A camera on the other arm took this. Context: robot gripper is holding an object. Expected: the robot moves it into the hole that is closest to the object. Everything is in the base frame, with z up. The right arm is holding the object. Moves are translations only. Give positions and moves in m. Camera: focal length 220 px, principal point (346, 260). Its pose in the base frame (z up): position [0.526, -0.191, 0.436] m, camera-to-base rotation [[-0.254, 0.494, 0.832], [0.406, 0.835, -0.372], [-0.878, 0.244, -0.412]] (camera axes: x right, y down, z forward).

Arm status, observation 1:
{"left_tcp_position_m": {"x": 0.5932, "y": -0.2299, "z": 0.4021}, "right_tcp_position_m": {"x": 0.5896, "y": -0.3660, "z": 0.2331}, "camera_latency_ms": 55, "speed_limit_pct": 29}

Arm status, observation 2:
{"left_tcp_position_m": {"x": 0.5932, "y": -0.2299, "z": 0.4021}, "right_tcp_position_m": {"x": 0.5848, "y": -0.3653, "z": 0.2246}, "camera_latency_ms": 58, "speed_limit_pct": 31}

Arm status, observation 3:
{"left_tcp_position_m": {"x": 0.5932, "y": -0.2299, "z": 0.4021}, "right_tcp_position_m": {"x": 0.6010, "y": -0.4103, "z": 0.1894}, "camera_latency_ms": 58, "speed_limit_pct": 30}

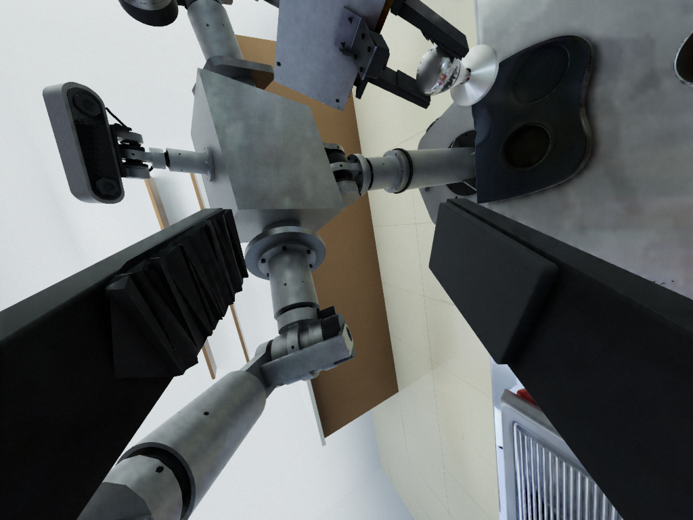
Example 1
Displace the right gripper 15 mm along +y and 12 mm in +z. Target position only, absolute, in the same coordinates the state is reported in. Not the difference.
{"x": 0.6010, "y": -0.3953, "z": 0.2014}
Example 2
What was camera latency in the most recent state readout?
58 ms
